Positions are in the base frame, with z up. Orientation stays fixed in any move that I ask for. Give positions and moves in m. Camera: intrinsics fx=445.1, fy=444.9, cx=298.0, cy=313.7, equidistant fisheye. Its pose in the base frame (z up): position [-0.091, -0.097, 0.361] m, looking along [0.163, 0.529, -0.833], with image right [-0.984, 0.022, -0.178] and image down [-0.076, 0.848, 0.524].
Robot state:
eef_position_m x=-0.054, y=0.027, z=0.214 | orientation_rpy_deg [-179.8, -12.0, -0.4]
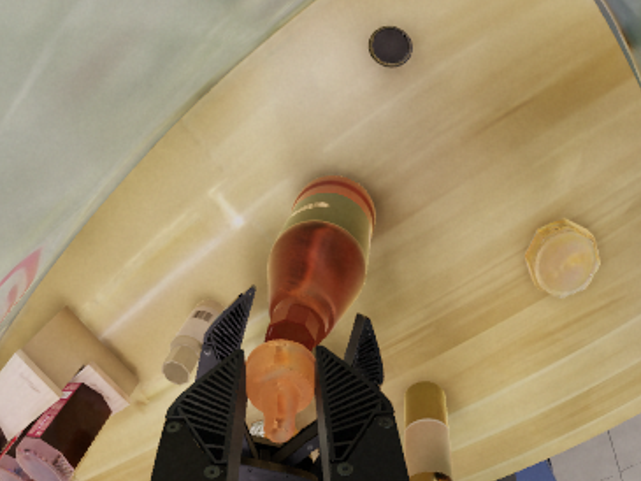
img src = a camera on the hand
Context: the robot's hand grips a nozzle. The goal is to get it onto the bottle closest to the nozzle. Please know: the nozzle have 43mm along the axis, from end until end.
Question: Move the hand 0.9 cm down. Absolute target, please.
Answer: x=-0.054, y=0.027, z=0.205
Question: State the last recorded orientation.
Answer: [-179.8, -12.0, -0.4]
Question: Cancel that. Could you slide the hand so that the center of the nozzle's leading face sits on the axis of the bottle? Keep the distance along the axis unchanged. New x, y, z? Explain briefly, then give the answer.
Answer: Now at x=-0.054, y=0.027, z=0.214
Move by x=0.000, y=-0.002, z=0.000
x: -0.054 + 0.000 = -0.054
y: 0.027 - 0.002 = 0.025
z: 0.214 + 0.000 = 0.214
Final answer: x=-0.054, y=0.025, z=0.214
